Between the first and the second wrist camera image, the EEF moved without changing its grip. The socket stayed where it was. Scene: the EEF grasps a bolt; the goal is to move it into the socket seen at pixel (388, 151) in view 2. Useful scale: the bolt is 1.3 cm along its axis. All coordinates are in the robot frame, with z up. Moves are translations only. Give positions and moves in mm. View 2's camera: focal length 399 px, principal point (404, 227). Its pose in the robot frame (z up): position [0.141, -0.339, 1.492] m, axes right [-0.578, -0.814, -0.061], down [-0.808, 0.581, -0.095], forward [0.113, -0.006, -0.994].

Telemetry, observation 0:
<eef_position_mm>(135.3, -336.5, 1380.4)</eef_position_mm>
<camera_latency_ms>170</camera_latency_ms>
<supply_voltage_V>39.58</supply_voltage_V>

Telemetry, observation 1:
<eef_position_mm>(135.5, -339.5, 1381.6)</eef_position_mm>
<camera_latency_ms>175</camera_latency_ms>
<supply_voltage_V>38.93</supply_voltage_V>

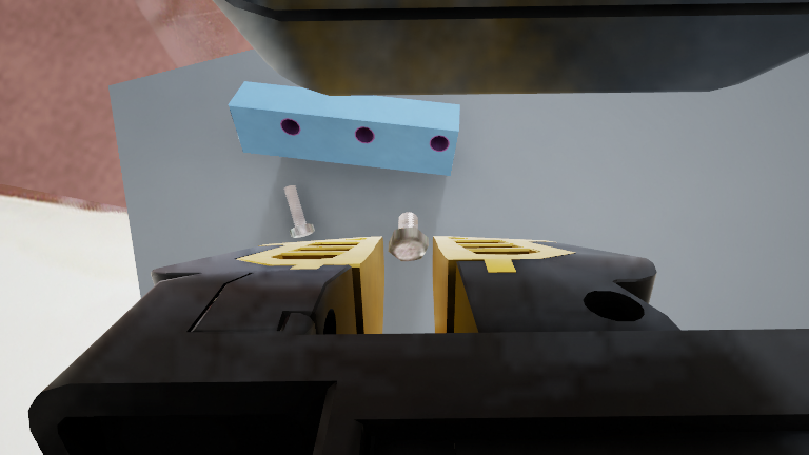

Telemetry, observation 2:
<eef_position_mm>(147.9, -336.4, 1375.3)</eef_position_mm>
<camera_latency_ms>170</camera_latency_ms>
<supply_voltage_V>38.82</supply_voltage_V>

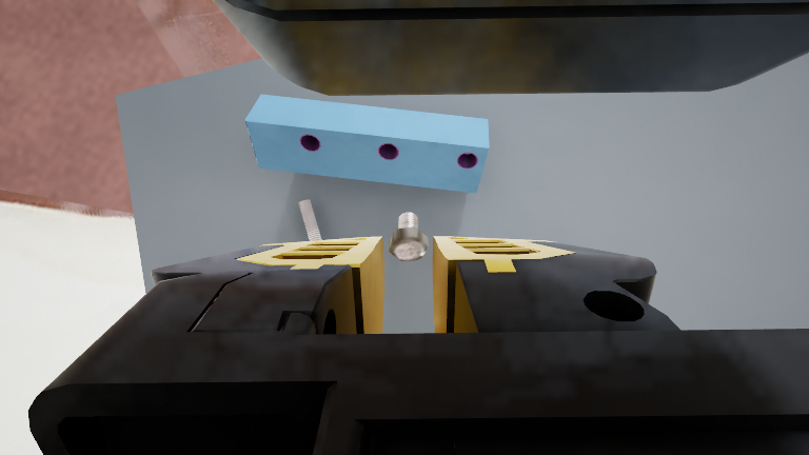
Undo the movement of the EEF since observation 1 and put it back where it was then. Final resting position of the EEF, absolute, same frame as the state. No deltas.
(135.5, -339.5, 1381.6)
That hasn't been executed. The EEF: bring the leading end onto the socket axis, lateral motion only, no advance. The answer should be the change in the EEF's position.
(7.3, 6.9, 1.5)
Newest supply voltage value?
38.82 V
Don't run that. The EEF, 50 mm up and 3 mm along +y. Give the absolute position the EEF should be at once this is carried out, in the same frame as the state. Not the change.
(147.9, -333.4, 1425.3)
